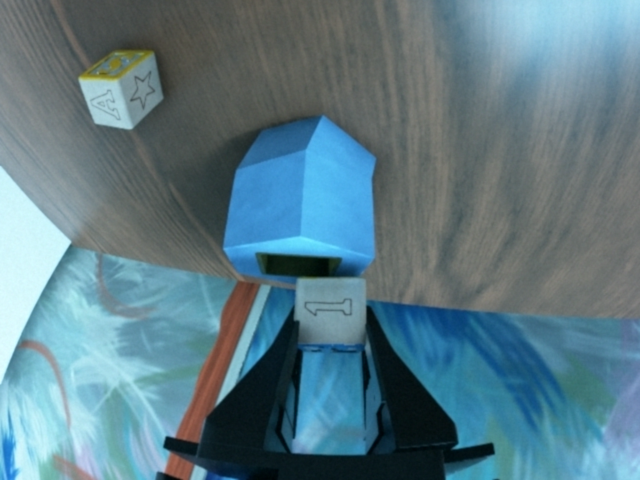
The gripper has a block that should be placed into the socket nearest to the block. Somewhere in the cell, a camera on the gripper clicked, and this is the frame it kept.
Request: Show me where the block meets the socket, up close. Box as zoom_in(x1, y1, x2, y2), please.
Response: zoom_in(200, 190, 440, 430)
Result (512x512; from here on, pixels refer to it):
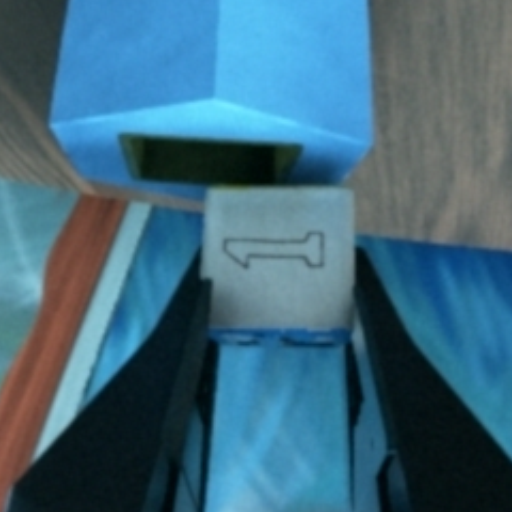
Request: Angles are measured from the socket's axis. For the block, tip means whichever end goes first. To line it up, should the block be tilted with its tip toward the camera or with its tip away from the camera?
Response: Tilt it 4° with its tip toward the camera.
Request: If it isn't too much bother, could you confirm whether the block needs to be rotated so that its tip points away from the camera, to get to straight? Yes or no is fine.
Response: No
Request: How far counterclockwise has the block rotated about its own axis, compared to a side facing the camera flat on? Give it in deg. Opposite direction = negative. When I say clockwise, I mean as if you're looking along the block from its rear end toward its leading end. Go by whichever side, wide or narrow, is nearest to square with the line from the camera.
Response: +5
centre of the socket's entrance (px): x=208, y=164
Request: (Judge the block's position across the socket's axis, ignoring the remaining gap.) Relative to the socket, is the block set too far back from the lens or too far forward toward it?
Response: Too far back from the lens, 11.4 mm.
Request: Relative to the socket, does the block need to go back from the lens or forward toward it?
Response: Forward toward the lens, 11.4 mm.
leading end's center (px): x=284, y=206
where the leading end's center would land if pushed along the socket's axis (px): x=284, y=181
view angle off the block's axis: 73°
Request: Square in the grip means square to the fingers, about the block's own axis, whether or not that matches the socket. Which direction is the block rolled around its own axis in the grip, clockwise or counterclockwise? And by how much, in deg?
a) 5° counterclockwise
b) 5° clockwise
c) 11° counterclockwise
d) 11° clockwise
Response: a
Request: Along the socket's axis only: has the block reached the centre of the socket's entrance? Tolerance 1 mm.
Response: no
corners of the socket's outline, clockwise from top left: x=128, y=136, x=292, y=146, x=273, y=187, x=140, y=179
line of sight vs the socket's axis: 74°
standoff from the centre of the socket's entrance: 5.8 mm
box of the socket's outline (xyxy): [128, 136, 292, 187]
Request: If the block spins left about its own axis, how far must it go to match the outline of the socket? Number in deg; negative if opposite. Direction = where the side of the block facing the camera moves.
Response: -12
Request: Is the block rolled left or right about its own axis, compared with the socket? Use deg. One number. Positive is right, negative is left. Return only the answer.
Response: -12
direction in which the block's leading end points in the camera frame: [0.04, -0.90, 0.43]
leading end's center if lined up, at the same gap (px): x=207, y=191
